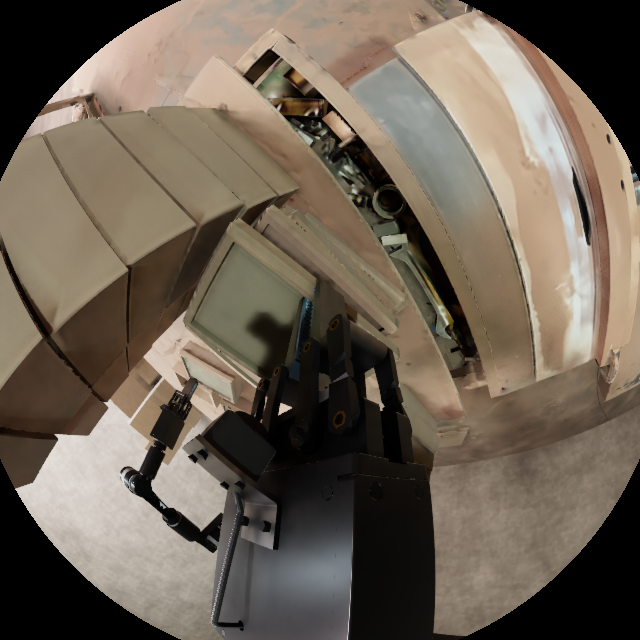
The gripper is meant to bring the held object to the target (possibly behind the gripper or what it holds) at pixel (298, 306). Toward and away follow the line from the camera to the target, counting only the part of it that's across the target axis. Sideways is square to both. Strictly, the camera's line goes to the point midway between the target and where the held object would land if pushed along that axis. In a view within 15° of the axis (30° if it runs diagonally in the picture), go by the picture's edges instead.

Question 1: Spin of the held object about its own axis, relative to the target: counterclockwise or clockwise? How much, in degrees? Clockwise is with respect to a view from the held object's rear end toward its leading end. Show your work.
Across its leading end, its midline runs from [206, 274] to [350, 379]
Matched to the target, that would run from [206, 274] to [350, 379]
So it's rolled about 0°
=> 0°
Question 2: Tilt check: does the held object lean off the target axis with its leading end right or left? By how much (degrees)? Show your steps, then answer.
Leading end at [282, 331]
10 mm back along its center line: [279, 338]
If it were straight, that would be at [278, 338]
The difference has a component of 1.2 px right
At about 1.1 px/mm, that's 1.2 / 1.1 = 1.1 mm
Its rear end leans asin(1.1 / 10) = 6° that way, so its leading end points left
=> 6° left
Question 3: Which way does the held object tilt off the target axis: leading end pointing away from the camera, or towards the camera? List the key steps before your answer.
If it were straight, the held object would be seen about 51° from end-on
It's seen about 44° from end-on
Its rear end leans 51 - 44 = 7° towards the camera, so its leading end points away from the camera
=> away
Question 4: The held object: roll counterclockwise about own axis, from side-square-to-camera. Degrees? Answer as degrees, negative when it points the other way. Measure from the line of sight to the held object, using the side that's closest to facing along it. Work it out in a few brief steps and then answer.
Across its leading end, its midline runs from [206, 274] to [350, 379]
Square to the camera, that would run from [201, 293] to [365, 367]
So it's rolled about 16° clockwise
=> -16
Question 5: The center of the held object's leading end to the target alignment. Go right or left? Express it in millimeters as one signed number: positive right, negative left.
-0.7
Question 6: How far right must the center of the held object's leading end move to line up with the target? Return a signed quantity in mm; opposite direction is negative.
-0.7
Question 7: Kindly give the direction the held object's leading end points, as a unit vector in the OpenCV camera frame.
[0.17, -0.60, 0.79]
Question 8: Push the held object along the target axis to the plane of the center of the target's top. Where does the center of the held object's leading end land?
[301, 303]
